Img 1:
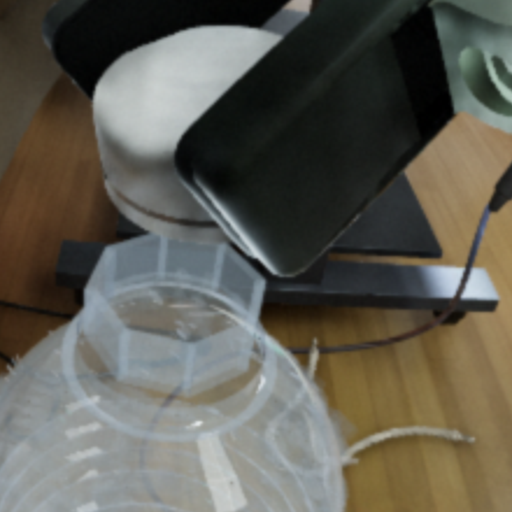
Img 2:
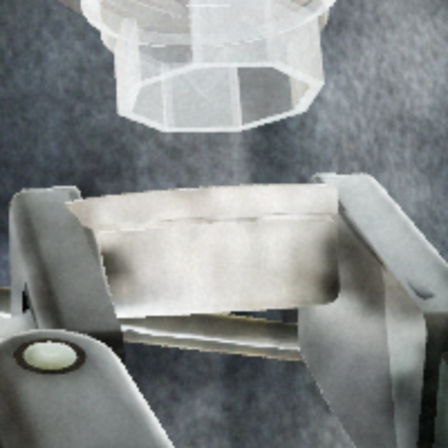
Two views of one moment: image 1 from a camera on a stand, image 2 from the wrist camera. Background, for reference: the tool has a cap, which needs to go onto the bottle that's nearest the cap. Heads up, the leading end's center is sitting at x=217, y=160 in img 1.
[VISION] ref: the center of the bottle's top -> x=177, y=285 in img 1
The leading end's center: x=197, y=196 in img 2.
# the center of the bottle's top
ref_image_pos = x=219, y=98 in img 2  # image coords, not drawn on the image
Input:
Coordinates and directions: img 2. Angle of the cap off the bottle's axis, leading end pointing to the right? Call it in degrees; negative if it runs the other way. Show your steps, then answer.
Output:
Leading end at x=197, y=196
10 mm back along its center line: x=203, y=292
If it were straight, that would be at x=204, y=289
The difference has a component of 0.8 px to the left
At about 9.81 px/mm, that's 0.8 / 9.81 = 0.1 mm
Its rear end leans asin(0.1 / 10) = 1° that way, so its leading end points to the right
Final answer: 1
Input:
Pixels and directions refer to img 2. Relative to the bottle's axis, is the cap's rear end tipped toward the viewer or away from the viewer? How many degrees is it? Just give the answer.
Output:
14° away
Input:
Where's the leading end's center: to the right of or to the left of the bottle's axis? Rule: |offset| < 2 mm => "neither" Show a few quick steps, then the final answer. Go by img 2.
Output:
Leading end at x=197, y=196, bottle at x=219, y=98
Gap along the axis ≈ 13.7 mm
Pushed straight on, it lands at x=188, y=74
Its miss has a component of 29.3 px to the left
Scale that way ≈ 9.26 px/mm
Offset = 29.3 / 9.26 = 3.2 mm
Final answer: left
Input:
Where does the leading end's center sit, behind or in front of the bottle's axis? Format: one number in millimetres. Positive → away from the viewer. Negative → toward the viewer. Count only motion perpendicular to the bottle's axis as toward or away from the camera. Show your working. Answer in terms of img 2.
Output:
Img 2: leading end at x=197, y=196, bottle at x=219, y=98
Img 1: leading end at x=217, y=160, bottle at x=177, y=285
Let g be the gap along the axis, d the offset away from img 2's camera, and s the offset to the right in img 2
s ≈ -3.2 mm
In img 2 it looks 9.9 mm out along the axis: 0.94 g + 0.35 d = 9.9
In img 1 it looks 15.8 mm out along the axis: 0.75 g - 0.49 d - 0.44 s = 15.8
Solving: g = 13.7 mm, d = -8.4 mm
Final answer: -8.4
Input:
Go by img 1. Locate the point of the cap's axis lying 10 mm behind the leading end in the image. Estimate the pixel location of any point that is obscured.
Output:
x=213, y=94
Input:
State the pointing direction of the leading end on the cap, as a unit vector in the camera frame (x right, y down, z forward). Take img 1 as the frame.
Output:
[0.06, 0.74, 0.67]
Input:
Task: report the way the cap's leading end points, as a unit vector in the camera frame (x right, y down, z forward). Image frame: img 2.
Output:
[-0.06, -1.00, 0.08]
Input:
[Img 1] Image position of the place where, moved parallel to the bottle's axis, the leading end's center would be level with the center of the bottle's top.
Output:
x=205, y=247
